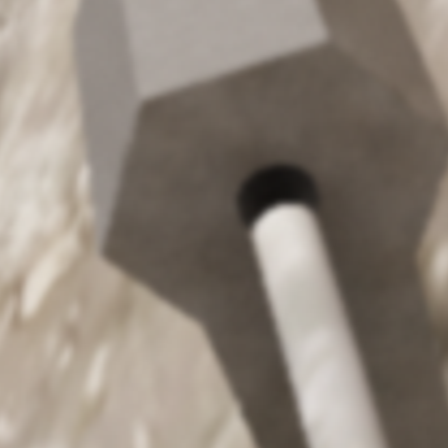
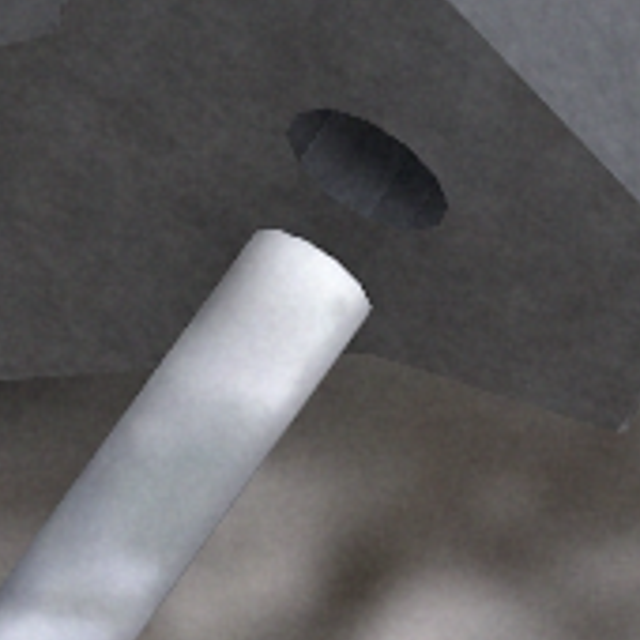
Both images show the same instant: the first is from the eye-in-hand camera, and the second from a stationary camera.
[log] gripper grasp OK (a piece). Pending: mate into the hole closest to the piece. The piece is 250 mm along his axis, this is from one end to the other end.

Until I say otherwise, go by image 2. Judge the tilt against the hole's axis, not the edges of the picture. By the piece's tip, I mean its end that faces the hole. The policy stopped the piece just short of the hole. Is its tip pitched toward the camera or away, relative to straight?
Its tip is pitched toward the camera.
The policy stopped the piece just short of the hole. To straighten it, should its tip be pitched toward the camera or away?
Its tip should be pitched away from the camera.
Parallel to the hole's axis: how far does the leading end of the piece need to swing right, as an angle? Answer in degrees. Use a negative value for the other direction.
-2
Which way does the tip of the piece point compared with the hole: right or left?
Right
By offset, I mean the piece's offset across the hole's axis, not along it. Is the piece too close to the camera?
Yes.
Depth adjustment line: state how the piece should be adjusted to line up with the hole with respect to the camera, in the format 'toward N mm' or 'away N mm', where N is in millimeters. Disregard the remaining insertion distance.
away 1.6 mm
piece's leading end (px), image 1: (285, 230)
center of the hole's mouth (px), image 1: (278, 200)
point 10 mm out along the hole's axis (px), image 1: (290, 248)
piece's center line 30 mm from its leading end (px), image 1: (339, 412)
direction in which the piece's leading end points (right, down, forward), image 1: [-0.18, -0.57, 0.80]
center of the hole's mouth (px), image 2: (366, 169)
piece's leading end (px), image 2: (312, 274)
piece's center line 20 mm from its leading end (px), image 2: (123, 533)
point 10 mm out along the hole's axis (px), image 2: (282, 295)
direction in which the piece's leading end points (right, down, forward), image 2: [0.57, -0.76, 0.31]
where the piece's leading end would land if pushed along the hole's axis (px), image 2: (384, 167)
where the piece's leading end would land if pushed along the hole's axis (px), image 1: (274, 190)
